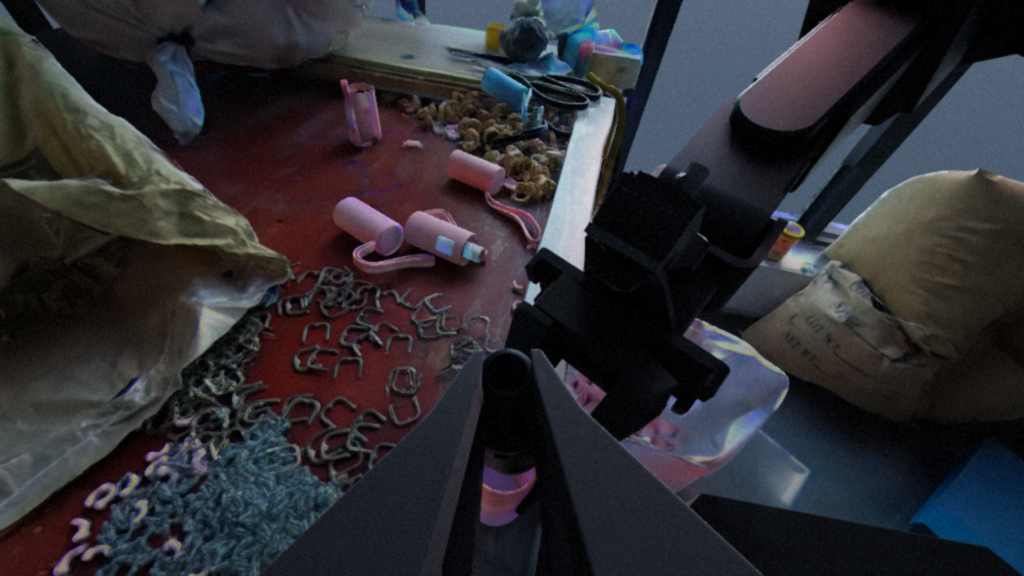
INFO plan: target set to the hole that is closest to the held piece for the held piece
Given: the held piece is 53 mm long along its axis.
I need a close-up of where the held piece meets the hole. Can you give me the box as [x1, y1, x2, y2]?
[360, 310, 620, 570]
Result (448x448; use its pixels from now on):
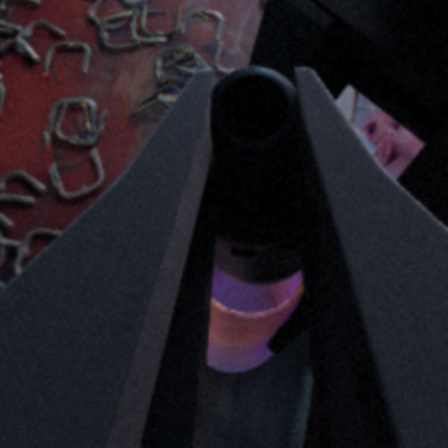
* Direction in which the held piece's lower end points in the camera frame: [0.01, 0.61, 0.79]
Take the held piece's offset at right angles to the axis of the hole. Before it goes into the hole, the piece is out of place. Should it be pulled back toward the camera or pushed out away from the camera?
Pushed out
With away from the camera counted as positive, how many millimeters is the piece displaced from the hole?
-2.4 mm
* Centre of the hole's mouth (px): (250, 250)
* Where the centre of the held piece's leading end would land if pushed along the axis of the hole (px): (248, 260)
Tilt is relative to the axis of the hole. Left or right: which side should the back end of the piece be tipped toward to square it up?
Right
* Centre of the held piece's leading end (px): (259, 216)
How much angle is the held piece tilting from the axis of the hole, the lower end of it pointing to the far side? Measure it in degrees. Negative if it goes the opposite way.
6
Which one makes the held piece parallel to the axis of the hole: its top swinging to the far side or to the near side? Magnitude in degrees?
6° to the far side
